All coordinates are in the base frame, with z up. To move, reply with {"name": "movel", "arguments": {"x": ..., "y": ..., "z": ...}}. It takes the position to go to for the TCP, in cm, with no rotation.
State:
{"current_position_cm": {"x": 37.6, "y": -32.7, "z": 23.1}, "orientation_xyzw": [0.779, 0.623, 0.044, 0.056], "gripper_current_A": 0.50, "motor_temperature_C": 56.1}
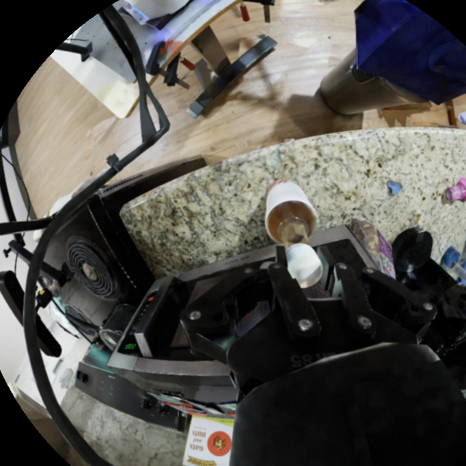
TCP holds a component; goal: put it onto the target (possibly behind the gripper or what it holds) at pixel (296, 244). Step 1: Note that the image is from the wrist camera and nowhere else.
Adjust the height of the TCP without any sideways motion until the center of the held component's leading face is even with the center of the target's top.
{"name": "movel", "arguments": {"x": 37.6, "y": -32.7, "z": 20.4}}

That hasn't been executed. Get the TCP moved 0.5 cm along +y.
{"name": "movel", "arguments": {"x": 37.6, "y": -32.2, "z": 23.1}}
